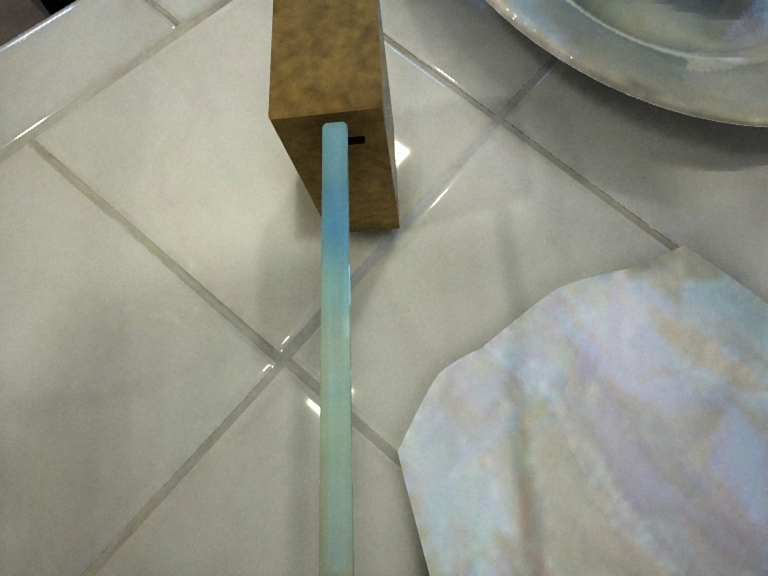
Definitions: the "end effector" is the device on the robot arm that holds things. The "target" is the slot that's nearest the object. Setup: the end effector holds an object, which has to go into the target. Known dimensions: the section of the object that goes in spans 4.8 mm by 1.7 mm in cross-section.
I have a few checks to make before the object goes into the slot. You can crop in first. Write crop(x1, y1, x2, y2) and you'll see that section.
crop(220, 30, 430, 240)
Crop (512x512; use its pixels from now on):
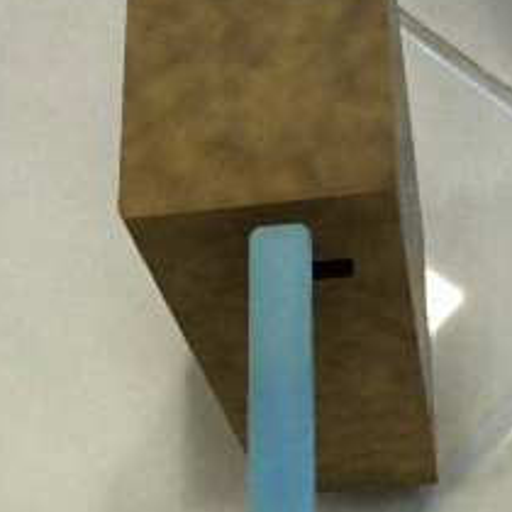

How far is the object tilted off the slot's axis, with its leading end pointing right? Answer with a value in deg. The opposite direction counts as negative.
0.5

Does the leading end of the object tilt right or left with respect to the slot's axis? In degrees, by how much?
0.5° right

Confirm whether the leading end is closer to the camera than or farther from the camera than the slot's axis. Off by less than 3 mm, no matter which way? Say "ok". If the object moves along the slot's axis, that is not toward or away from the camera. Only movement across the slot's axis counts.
Closer

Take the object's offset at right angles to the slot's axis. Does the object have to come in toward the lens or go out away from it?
out

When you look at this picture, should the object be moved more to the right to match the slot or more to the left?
right

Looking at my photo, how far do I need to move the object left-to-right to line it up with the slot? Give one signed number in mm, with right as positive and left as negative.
+3.3 mm

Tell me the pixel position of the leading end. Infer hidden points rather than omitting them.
(280, 230)

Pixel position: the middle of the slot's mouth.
(321, 270)

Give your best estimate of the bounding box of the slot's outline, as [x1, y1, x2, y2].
[288, 258, 354, 282]

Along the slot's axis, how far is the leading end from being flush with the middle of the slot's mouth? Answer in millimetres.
1.9 mm

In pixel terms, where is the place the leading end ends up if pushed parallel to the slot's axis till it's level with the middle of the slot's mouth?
(280, 210)

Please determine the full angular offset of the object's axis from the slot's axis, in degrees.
0.8
